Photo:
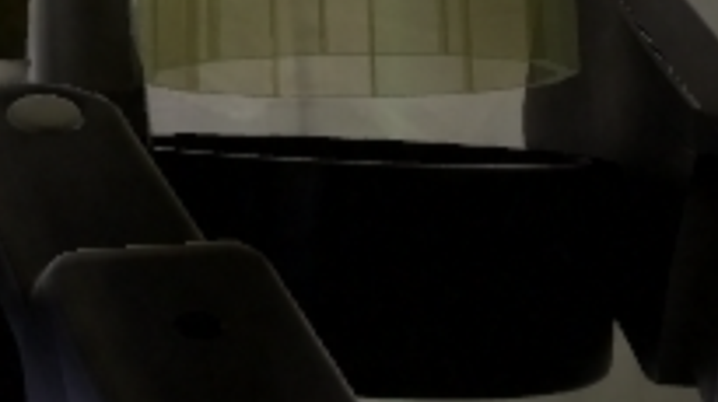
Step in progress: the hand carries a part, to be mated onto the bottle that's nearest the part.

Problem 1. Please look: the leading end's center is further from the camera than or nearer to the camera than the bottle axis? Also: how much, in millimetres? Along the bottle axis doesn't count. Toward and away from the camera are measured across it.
Unclear from this view: somewhere between 4.0 mm nearer and 8.0 mm further. A closer look or another angle would help.
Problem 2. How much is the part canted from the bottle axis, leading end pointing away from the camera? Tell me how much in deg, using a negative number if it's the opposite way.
-7
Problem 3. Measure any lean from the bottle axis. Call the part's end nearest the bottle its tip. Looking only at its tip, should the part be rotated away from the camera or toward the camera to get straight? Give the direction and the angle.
Away from the camera, 7°
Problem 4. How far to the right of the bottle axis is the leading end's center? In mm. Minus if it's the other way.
-0.1
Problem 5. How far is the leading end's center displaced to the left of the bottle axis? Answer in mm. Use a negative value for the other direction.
+0.1
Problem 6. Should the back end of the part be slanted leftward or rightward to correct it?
It should be slanted rightward.
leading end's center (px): (352, 147)
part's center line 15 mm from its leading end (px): (348, 341)
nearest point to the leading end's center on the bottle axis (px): (353, 146)
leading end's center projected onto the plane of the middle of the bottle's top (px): (349, 79)
